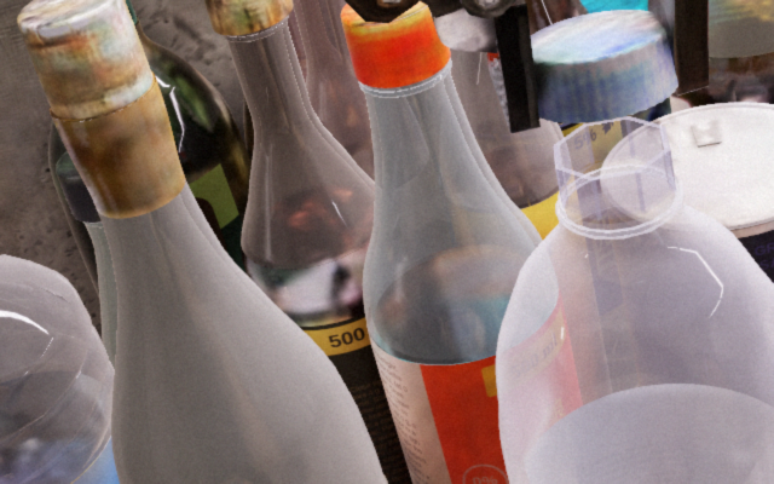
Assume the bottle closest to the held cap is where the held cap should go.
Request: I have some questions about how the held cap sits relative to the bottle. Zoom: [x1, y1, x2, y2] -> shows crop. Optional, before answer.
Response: [490, 0, 710, 220]
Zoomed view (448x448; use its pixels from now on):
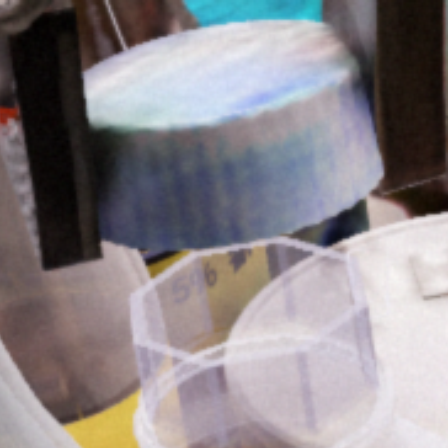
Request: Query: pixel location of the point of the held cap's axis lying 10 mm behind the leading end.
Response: [217, 105]
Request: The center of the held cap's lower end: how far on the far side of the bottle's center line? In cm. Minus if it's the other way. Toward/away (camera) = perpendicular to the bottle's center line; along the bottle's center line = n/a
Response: 0.00
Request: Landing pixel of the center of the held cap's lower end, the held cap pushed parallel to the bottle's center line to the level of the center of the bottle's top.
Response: [249, 299]
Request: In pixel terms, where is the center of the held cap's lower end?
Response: [232, 191]
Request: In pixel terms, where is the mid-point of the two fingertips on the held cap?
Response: [218, 169]
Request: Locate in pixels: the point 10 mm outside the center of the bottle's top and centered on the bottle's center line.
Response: [233, 222]
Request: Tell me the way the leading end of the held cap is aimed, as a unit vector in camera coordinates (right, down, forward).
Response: [0.22, 0.88, 0.42]
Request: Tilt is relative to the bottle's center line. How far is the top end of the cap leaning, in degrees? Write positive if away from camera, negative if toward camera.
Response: +7°
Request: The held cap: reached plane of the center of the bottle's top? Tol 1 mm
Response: No
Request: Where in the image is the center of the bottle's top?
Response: [246, 300]
